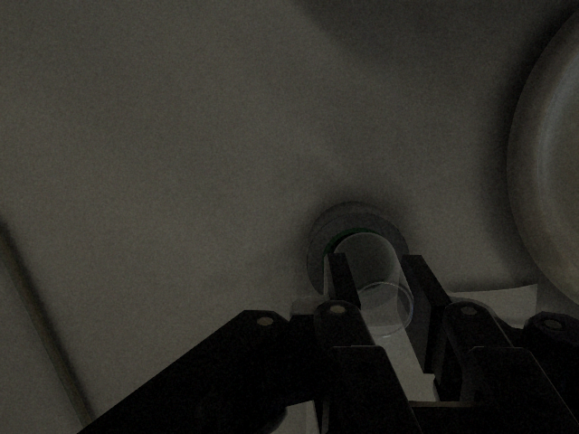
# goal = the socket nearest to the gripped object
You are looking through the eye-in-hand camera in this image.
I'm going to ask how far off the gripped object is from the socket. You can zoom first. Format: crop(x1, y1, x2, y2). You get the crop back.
crop(310, 190, 460, 340)
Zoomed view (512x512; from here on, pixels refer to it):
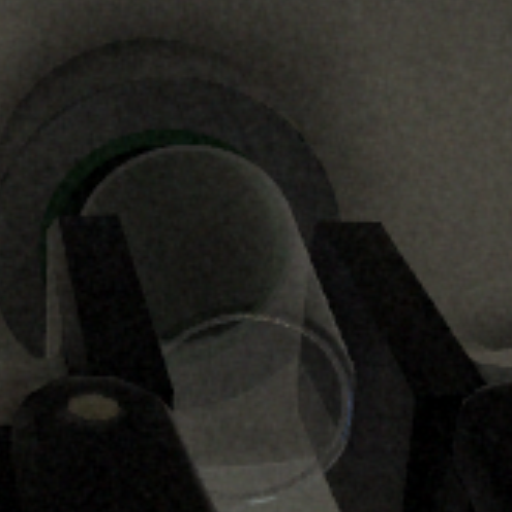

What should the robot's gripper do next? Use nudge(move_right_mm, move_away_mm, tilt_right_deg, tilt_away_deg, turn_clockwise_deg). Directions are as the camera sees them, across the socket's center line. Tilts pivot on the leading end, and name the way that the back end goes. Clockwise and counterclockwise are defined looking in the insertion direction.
nudge(-2.1, 4.4, -1, -8, 0)
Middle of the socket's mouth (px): (163, 249)
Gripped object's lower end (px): (183, 247)
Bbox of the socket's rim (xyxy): [54, 144, 273, 351]
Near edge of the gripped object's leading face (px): (153, 149)
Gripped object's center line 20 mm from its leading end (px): (215, 335)
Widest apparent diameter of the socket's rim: 220 px
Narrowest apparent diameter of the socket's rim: 206 px
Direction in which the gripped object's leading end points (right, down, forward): [-0.02, -0.34, 0.94]
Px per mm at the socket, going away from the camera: 8.2
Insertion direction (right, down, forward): [0.04, -0.22, 0.98]
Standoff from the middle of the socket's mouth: 14.4 mm
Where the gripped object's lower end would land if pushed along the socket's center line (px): (170, 210)
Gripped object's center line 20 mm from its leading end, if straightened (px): (204, 311)
